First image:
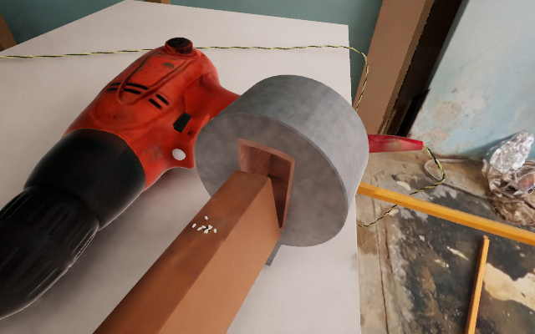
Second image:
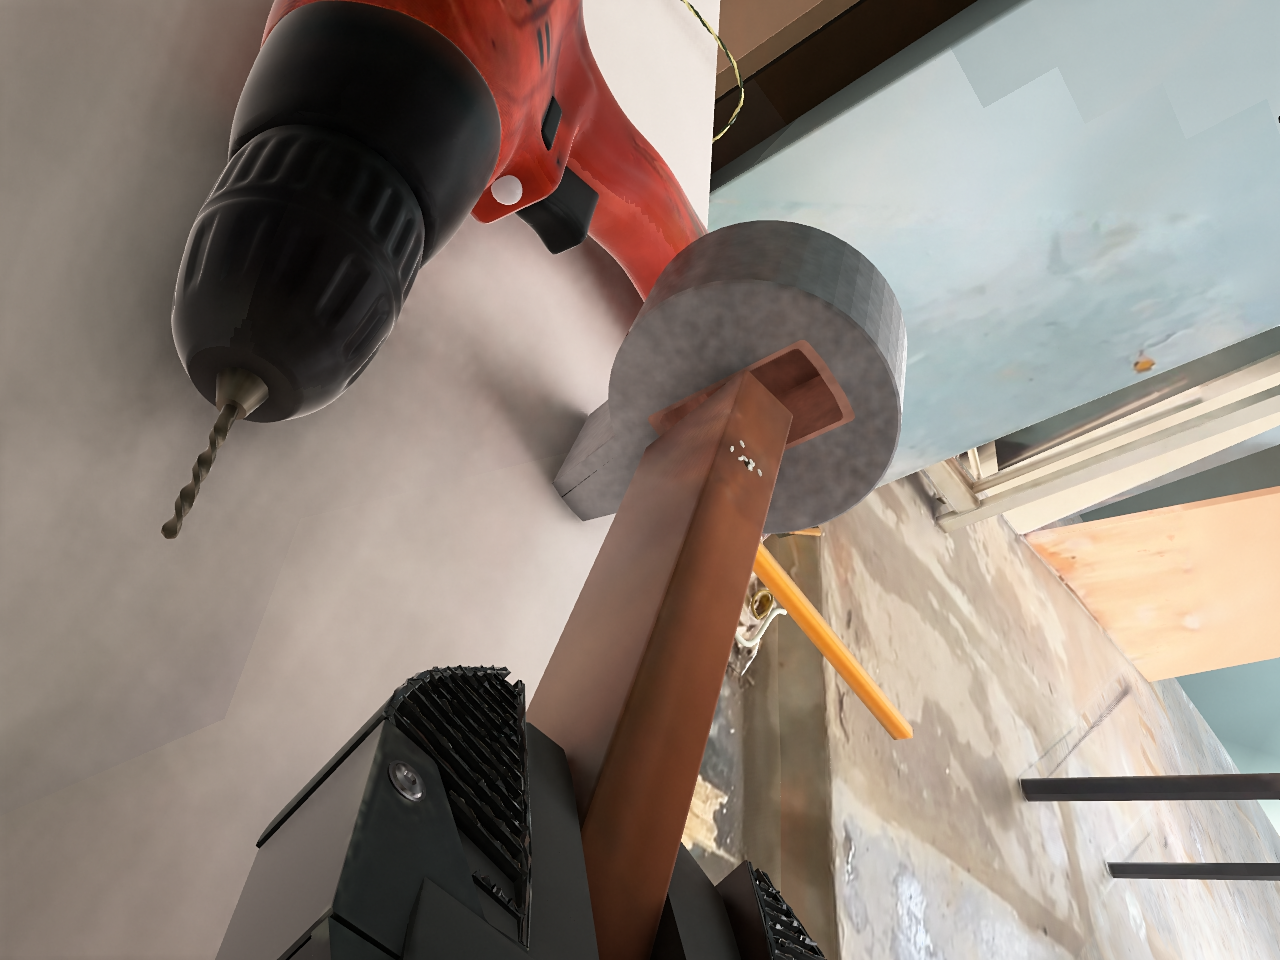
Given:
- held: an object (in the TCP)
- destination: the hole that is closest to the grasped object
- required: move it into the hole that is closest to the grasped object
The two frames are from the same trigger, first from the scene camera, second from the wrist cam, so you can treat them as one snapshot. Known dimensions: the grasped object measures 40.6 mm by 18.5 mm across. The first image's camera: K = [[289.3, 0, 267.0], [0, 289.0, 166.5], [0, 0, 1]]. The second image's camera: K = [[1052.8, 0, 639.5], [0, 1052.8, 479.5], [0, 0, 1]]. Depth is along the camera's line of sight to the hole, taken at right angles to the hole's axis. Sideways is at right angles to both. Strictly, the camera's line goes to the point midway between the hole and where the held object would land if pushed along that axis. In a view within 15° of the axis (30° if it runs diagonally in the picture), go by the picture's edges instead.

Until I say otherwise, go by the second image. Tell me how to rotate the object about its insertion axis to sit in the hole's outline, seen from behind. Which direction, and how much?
Clockwise, 12 degrees
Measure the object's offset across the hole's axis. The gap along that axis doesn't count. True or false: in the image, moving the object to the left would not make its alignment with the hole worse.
False
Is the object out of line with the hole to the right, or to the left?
left
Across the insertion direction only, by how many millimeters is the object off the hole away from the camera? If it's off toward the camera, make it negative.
+7 mm
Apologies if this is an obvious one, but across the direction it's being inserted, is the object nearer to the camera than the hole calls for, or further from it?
further
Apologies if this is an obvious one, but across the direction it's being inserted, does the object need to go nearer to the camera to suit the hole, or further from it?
nearer
